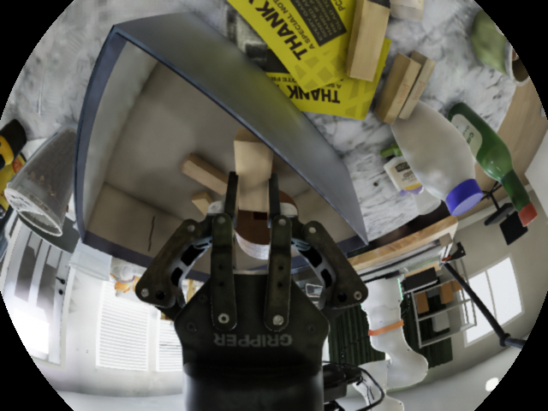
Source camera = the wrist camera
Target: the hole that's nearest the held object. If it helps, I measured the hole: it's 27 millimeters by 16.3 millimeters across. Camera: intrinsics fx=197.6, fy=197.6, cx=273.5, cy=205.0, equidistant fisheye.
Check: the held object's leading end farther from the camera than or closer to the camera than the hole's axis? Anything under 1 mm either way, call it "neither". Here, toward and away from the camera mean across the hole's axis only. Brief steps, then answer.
Leading end at (253, 204), hole at (264, 213)
Gap along the axis ≈ 20.4 mm
Pushed straight in, it lands at (254, 216)
Its miss has a component of 2.4 px closer to the camera
Scale that way ≈ 0.84 px/mm
Offset = 2.4 / 0.84 = 2.9 mm
Answer: Closer
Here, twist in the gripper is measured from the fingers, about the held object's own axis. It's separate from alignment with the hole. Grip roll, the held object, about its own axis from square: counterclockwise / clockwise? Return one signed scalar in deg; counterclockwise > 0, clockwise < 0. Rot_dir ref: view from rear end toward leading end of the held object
-5
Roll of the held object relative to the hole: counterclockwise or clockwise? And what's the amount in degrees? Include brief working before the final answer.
Across its leading end, its midline runs from (240, 203) to (267, 206)
Matched to the hole, that would run from (240, 203) to (267, 205)
So it's rolled about 2° clockwise
Answer: Clockwise, 2°
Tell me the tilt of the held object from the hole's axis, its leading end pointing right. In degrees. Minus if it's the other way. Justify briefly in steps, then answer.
Leading end at (253, 204)
50 mm back along its center line: (254, 165)
If it were straight, that would be at (249, 166)
The difference has a component of 4.8 px right
At about 1.37 px/mm, that's 4.8 / 1.37 = 3.5 mm
Its rear end leans asin(3.5 / 50) = 4° that way, so its leading end points left
Answer: -4
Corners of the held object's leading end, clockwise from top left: (241, 197), (267, 199), (266, 212), (238, 210)
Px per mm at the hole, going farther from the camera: 0.8
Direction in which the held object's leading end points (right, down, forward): [-0.09, 0.58, 0.81]
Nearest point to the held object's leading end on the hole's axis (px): (264, 201)
